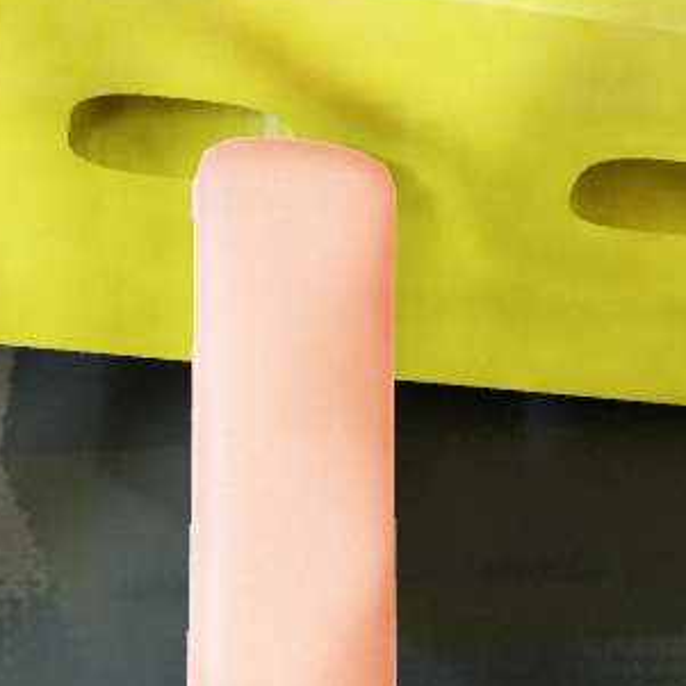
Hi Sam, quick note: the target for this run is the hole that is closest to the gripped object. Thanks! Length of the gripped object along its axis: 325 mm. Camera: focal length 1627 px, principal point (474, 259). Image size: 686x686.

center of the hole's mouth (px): (180, 139)
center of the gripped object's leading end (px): (296, 153)
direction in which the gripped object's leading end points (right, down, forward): [-0.07, -0.73, 0.68]
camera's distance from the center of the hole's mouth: 17.4 cm
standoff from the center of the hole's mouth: 5.6 mm
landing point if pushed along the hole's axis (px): (296, 114)
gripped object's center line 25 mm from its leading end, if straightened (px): (295, 351)
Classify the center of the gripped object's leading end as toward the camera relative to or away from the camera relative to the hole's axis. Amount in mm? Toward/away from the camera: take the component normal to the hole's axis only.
4.6 mm toward
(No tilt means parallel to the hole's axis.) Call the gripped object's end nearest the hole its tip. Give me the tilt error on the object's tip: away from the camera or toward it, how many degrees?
Away from the camera, 3°
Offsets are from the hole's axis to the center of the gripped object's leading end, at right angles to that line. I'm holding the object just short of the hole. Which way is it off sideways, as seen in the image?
Right.
